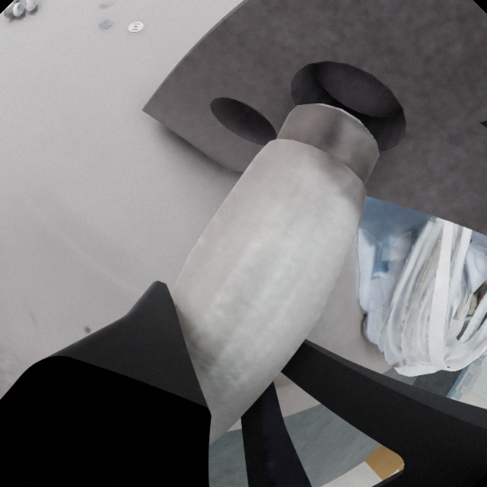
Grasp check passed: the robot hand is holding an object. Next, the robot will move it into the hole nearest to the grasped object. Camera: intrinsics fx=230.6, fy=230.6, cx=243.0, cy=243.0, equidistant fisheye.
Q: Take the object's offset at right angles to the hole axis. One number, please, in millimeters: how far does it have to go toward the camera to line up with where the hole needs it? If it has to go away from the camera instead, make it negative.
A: +1.8 mm
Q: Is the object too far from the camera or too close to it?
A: Too far from the camera, by 1.8 mm.
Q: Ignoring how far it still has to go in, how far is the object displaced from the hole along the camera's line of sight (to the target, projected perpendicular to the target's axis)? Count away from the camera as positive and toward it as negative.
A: +1.8 mm
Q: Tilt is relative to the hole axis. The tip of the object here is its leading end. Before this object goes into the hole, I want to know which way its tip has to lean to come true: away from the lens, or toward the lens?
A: Away from the lens
